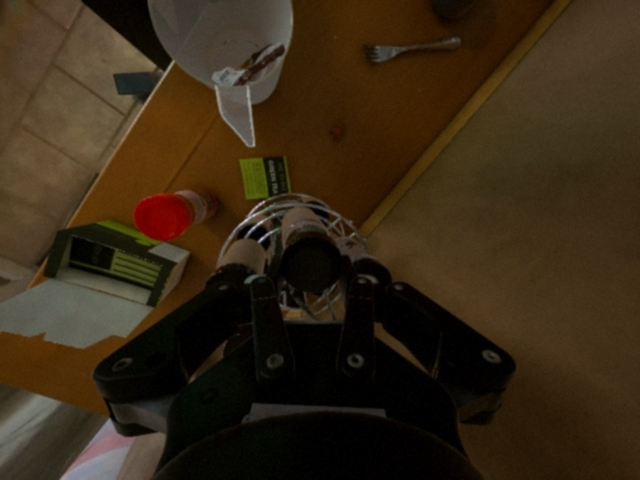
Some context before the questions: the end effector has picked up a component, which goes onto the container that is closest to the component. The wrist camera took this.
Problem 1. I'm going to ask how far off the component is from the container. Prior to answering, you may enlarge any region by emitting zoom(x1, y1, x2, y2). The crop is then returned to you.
zoom(250, 210, 360, 320)
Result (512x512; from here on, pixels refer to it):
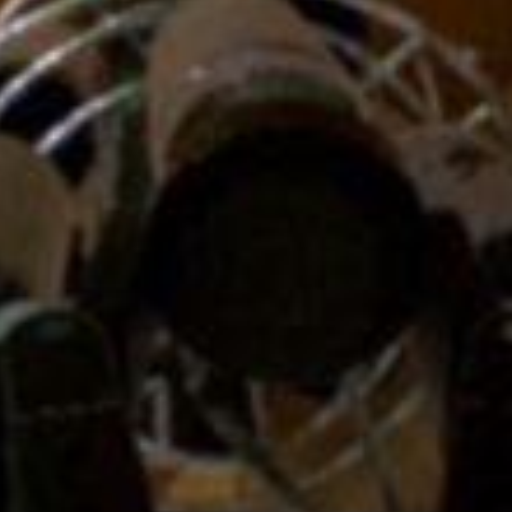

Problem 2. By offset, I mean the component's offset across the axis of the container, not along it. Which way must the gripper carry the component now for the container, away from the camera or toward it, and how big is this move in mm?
Toward the camera, 1.9 mm.

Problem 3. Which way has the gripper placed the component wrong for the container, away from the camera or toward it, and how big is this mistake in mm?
Away from the camera, 1.9 mm.

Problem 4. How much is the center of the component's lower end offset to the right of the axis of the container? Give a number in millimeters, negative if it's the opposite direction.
-0.8

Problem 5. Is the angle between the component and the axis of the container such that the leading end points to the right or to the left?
Right

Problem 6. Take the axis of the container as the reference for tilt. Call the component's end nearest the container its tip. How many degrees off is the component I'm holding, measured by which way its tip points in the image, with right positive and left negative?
8°

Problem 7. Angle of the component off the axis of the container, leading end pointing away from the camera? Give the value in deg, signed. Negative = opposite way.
-3

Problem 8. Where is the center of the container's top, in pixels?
(265, 152)

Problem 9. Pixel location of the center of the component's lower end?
(287, 227)

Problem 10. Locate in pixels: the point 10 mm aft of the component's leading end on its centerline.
(288, 257)

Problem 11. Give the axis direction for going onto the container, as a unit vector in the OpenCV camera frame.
[-0.16, -0.29, 0.94]

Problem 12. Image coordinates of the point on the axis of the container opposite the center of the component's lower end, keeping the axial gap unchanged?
(288, 215)

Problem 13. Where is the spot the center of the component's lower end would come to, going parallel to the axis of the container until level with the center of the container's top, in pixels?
(265, 163)
